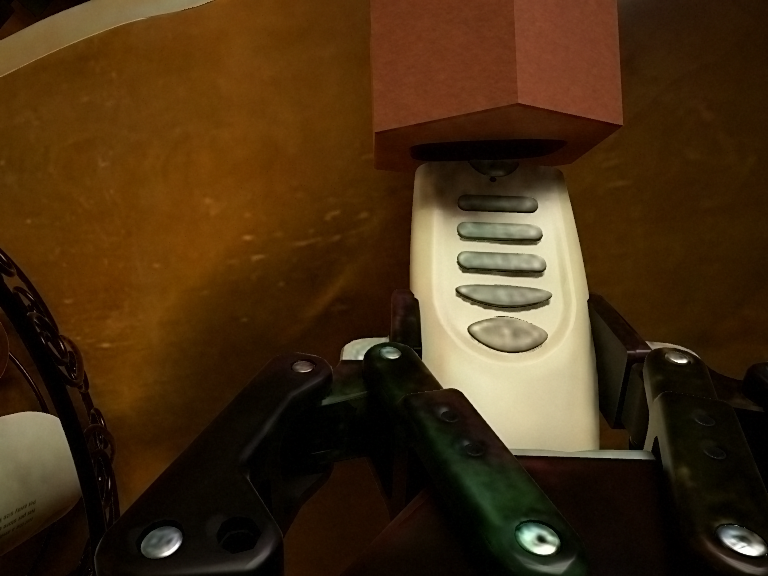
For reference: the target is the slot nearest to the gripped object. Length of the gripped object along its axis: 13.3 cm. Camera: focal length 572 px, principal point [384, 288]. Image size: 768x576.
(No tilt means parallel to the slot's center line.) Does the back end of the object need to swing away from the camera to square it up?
Yes
